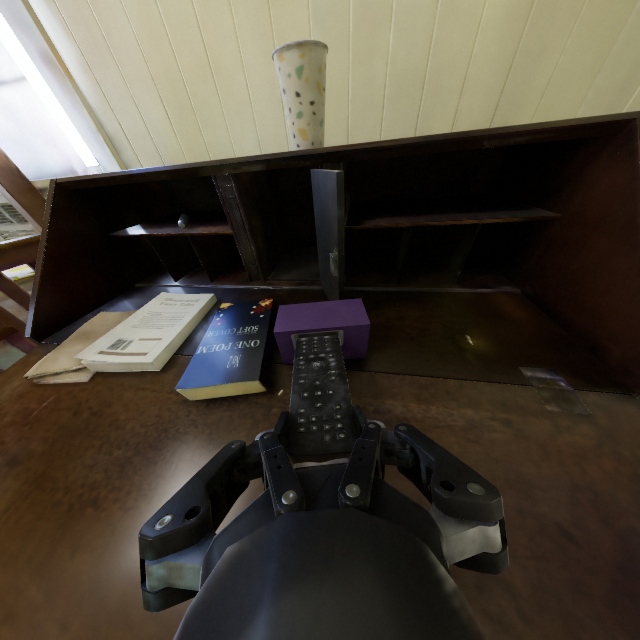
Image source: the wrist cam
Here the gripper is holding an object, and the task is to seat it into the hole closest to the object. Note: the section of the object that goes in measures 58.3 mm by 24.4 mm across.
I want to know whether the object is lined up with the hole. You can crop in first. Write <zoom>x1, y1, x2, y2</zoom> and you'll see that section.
<zoom>230, 300, 430, 500</zoom>
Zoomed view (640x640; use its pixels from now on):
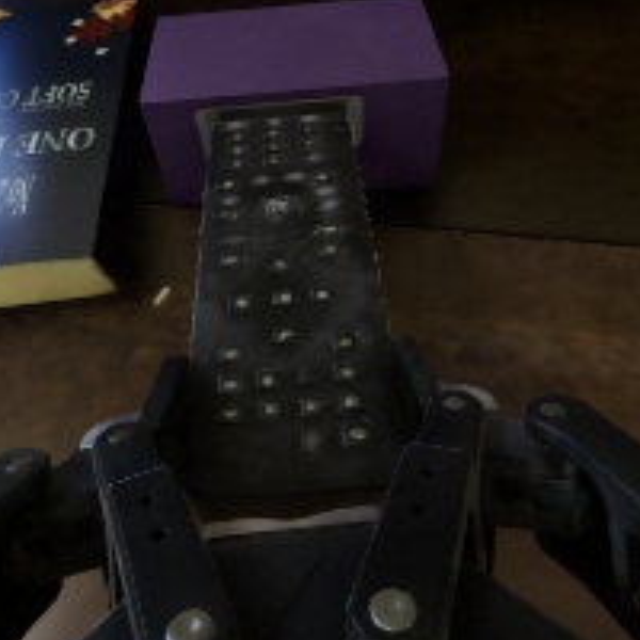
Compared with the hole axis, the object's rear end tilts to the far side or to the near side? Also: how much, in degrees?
4° to the near side
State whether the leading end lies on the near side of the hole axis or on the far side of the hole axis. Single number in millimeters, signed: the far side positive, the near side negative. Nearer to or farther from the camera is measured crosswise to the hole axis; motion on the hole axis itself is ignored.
-2.5
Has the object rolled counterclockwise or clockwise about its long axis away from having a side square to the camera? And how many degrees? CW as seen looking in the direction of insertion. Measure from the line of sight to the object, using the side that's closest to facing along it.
2° counterclockwise
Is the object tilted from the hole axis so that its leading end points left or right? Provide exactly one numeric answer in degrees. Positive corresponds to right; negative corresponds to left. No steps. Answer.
0
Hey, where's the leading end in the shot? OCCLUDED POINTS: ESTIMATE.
[281, 135]
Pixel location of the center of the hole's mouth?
[281, 129]
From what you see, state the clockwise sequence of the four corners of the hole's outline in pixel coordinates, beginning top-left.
[204, 111], [352, 99], [353, 145], [215, 157]
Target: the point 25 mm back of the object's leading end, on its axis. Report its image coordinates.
[283, 178]
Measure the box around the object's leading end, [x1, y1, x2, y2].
[214, 110, 344, 158]
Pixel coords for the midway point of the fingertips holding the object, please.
[291, 371]
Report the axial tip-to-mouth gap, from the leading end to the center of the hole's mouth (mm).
6.0
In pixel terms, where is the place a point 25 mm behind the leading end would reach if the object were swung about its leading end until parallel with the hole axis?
[283, 181]
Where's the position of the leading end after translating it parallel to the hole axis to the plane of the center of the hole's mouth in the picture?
[280, 125]
